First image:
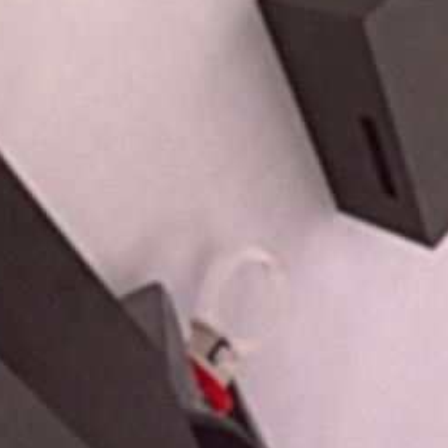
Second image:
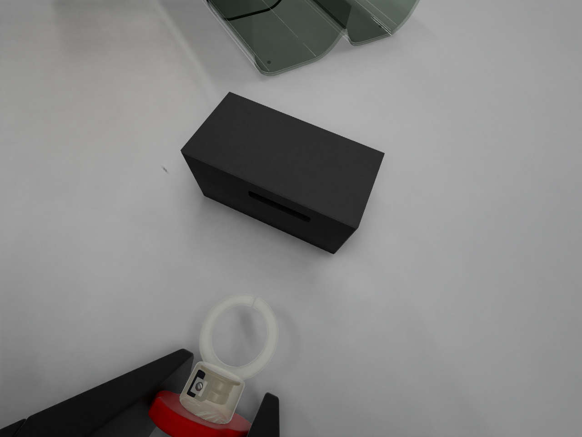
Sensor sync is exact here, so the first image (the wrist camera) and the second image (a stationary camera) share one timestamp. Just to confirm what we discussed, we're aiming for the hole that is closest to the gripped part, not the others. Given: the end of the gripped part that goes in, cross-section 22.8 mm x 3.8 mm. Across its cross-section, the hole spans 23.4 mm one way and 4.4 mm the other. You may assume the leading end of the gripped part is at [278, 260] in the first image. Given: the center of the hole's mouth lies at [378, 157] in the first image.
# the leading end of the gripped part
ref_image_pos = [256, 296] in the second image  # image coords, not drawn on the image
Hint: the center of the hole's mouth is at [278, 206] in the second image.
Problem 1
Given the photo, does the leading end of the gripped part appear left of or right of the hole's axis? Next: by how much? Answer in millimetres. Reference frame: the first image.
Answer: Left, 0.2 mm

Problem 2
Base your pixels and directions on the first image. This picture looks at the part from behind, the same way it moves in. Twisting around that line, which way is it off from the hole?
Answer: Counterclockwise.

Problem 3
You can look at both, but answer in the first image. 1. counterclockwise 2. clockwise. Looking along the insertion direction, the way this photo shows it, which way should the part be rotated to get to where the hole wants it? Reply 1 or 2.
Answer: 2

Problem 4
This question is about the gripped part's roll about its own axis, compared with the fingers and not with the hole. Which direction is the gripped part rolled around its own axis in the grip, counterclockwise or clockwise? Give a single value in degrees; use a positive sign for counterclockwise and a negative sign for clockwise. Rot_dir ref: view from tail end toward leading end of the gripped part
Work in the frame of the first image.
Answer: +1

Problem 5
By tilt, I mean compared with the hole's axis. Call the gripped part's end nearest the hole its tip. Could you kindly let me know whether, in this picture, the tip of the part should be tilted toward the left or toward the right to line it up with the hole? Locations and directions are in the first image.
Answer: The tip should be tilted toward the right.

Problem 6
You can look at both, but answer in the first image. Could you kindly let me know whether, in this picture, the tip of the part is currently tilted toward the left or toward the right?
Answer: The tip is tilted toward the left.

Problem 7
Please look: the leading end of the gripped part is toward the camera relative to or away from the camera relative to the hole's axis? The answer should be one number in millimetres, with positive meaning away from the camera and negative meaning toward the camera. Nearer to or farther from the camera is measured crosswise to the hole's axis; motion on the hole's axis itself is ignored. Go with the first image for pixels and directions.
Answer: +8.6

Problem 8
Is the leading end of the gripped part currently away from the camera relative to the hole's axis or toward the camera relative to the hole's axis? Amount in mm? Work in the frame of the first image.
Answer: Away, 8.6 mm
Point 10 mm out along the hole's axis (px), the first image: [349, 187]
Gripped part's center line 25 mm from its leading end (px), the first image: [205, 352]
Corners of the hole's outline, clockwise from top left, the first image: [356, 112], [373, 117], [399, 200], [383, 194]
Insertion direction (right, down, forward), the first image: [0.64, -0.69, 0.34]
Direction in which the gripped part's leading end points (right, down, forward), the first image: [0.57, -0.74, 0.36]
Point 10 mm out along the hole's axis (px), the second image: [265, 231]
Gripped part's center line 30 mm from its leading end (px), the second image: [205, 408]
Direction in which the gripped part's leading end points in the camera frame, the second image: [0.37, -0.80, 0.47]
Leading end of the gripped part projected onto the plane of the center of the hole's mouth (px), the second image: [293, 220]
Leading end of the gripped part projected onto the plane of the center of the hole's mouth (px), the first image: [364, 171]
